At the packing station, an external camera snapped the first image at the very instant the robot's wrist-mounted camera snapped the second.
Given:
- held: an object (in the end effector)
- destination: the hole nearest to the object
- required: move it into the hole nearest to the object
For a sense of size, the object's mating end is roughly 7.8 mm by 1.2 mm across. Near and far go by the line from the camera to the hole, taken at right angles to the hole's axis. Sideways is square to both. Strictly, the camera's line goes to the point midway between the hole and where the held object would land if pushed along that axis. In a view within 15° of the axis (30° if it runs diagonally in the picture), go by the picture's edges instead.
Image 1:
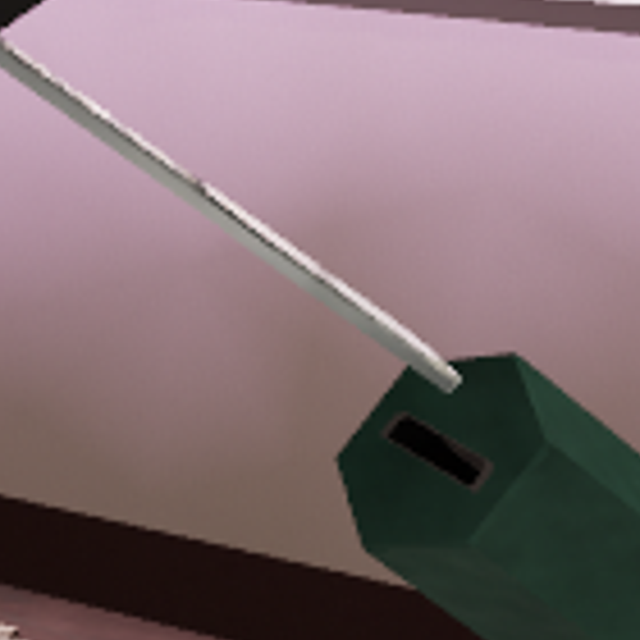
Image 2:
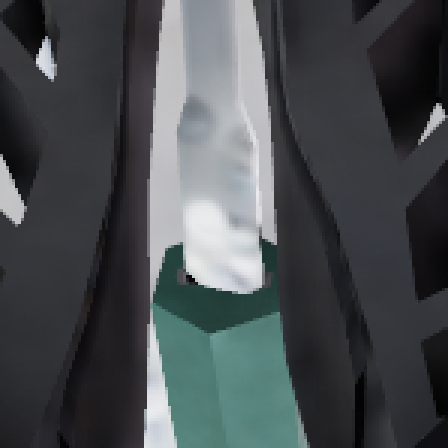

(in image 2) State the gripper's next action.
Swing the object's tail end 3° left, pivoting on its leading end. Twist it 10° counterclockwise, as seen from its tail end. Move the object 4 mm to the far side. Then slide it straight in.
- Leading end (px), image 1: (438, 368)
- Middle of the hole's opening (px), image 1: (436, 449)
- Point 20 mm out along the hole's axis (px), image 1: (242, 298)
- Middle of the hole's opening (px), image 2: (224, 278)
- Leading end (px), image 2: (224, 287)
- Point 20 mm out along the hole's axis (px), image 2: (203, 129)
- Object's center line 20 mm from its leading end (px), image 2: (215, 131)
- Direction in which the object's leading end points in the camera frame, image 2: [-0.02, 0.70, 0.71]
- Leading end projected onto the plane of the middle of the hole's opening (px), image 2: (227, 308)
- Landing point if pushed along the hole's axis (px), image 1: (466, 391)
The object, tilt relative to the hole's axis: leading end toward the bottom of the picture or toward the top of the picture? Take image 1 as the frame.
Up
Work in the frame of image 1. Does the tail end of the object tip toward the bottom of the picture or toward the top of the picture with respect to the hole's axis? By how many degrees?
2° down
